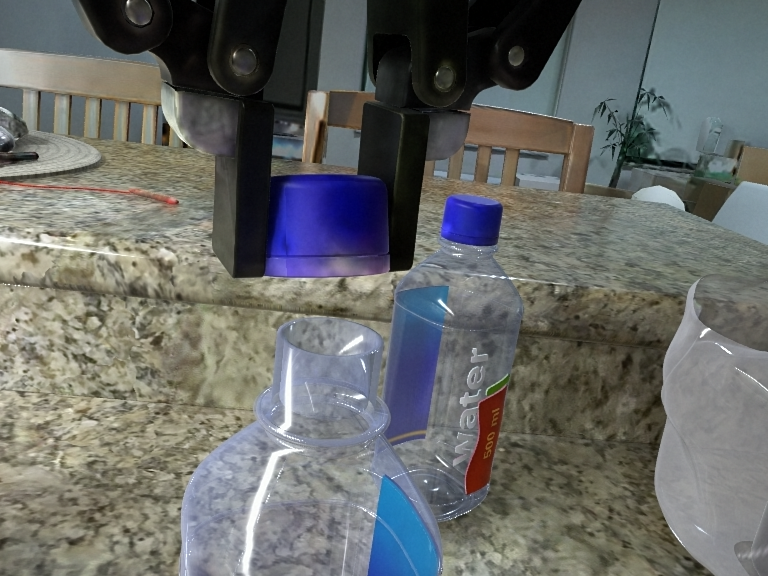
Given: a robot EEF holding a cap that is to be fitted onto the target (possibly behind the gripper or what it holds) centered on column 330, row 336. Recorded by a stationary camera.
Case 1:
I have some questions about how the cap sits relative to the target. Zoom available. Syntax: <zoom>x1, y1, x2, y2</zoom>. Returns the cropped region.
<zoom>130, 180, 410, 460</zoom>
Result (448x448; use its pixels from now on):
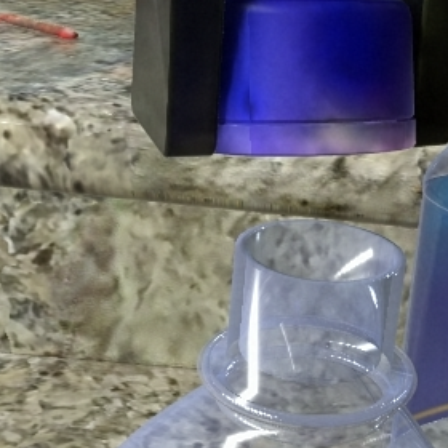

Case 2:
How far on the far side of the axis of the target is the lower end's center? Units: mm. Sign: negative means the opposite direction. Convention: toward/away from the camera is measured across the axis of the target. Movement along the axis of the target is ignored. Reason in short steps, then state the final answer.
Lower end at (308, 147), target at (321, 250)
Gap along the axis ≈ 15.1 mm
Pushed straight on, it lands at (298, 244)
Its miss has a component of 3.6 px away from the camera
Scale that way ≈ 2.55 px/mm
Offset = 3.6 / 2.55 = 1.4 mm
So: 1.4

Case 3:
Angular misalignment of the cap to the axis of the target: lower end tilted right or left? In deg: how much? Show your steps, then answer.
Lower end at (308, 147)
20 mm back along its center line: (305, 7)
If it were straight, that would be at (321, 9)
The difference has a component of 16.8 px left
At about 7.17 px/mm, that's 16.8 / 7.17 = 2.3 mm
Its rear end leans asin(2.3 / 20) = 7° that way, so its lower end points right
So: right, 7°

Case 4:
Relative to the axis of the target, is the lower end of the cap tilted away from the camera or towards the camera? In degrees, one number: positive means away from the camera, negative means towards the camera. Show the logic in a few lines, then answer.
If it were straight, the cap would be seen about 73° from end-on
It's seen about 86° from end-on
Its rear end leans 86 - 73 = 13° away from the camera, so its lower end points towards the camera
So: -13

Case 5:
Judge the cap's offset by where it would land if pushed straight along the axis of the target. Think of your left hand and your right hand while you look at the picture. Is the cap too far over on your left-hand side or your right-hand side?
It's too far over on the left-hand side.

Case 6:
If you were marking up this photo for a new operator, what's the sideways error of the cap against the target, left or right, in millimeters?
Left, 3.4 mm

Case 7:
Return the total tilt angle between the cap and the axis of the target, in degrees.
14°
